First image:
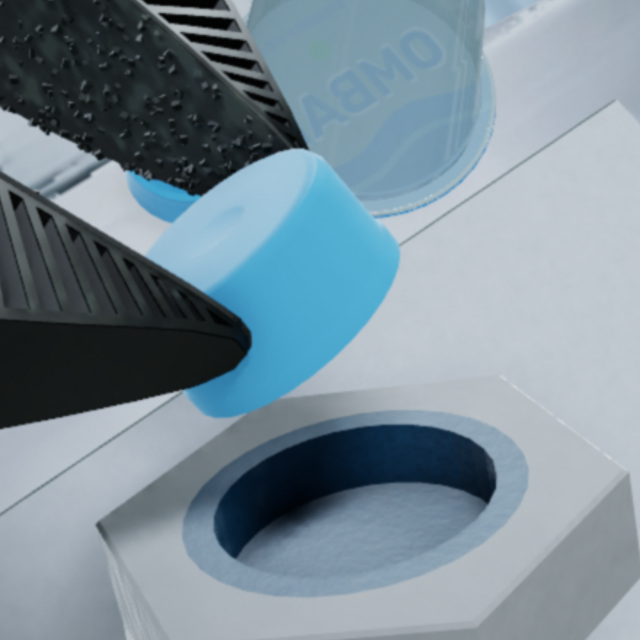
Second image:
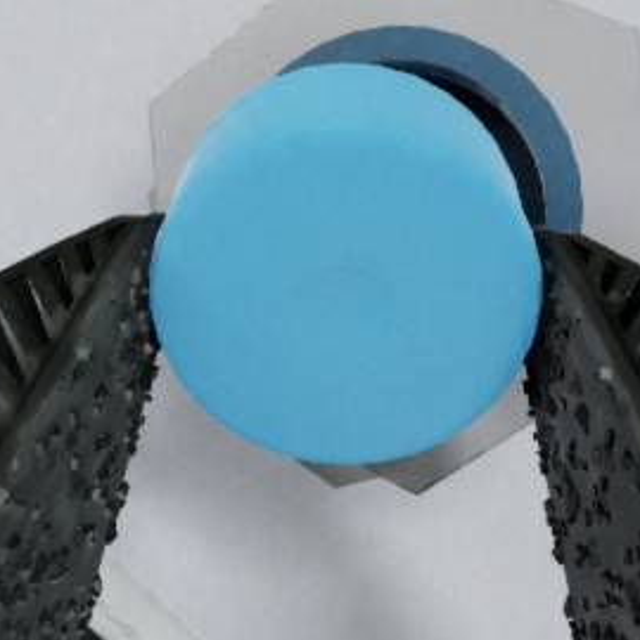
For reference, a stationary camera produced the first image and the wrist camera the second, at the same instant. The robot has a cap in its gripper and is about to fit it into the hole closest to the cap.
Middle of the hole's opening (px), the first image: x=354, y=495
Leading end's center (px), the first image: x=295, y=321
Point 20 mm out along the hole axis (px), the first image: x=326, y=363
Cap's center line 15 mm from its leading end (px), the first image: x=221, y=237
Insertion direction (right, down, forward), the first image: [0.16, 0.90, 0.41]
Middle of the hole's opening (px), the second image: x=389, y=212
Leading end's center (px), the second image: x=345, y=235
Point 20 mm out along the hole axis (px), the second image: x=358, y=206
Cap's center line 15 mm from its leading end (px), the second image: x=343, y=309
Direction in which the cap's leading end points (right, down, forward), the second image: [0.03, -0.46, 0.89]
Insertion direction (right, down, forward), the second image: [0.24, -0.05, 0.97]
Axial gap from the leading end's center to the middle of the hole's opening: 26 mm
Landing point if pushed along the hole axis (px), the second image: x=388, y=236
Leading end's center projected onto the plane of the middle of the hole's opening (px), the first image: x=333, y=495

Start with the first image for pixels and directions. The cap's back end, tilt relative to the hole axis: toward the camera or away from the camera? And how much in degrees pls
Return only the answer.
Toward, 2°

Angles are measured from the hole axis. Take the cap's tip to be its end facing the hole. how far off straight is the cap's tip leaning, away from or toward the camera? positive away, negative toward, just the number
+2°

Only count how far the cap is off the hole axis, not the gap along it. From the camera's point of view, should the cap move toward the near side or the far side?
Toward the near side.

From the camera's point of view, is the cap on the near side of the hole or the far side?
The far side.

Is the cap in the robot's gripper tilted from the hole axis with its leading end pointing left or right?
Right

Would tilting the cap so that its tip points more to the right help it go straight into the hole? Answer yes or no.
no

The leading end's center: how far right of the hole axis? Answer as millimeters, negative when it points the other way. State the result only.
-3

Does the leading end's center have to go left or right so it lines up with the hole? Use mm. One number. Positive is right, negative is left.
3

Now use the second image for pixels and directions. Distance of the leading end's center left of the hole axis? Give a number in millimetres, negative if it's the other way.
0
